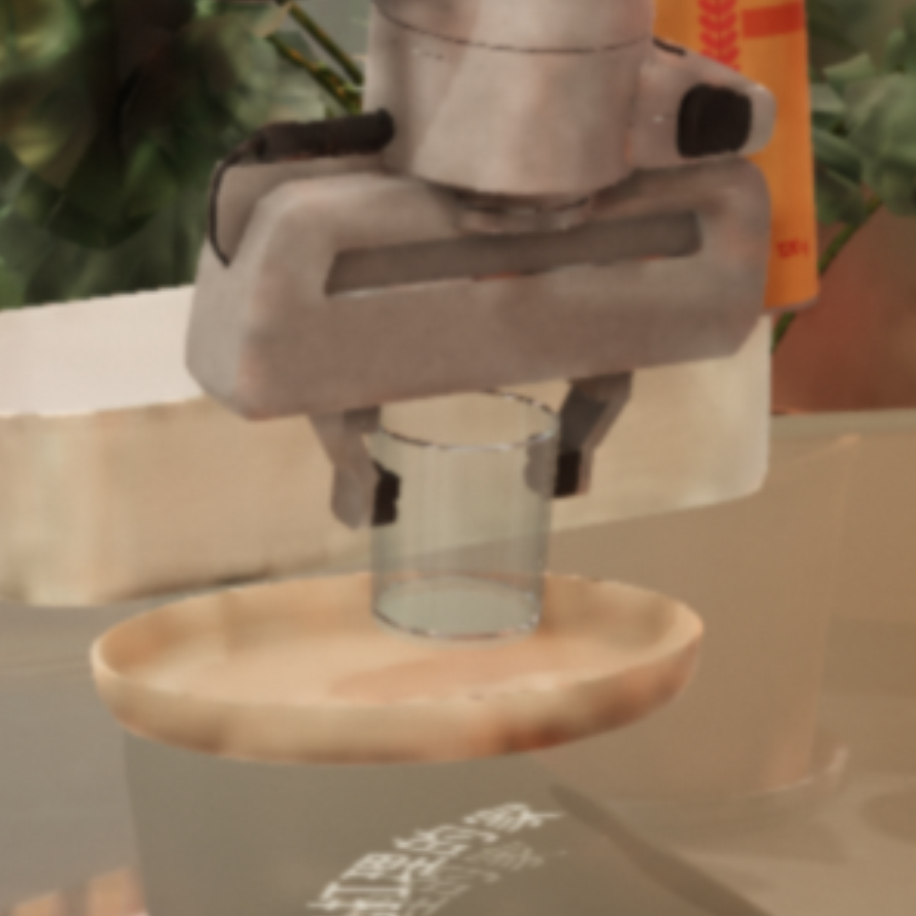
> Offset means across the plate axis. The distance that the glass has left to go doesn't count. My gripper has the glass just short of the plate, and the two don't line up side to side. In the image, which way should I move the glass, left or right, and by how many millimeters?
Left, 20.5 mm
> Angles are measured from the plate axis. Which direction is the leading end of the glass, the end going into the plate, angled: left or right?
left
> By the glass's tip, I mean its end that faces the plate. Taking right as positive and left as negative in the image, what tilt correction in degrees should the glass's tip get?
5°
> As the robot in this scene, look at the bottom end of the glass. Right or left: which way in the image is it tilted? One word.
left
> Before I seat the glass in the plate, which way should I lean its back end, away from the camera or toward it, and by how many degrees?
Away from the camera, by 8 degrees.
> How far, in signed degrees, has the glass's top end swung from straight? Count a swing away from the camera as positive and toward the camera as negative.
-8°
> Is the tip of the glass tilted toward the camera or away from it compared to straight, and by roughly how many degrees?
Away from the camera, 8°
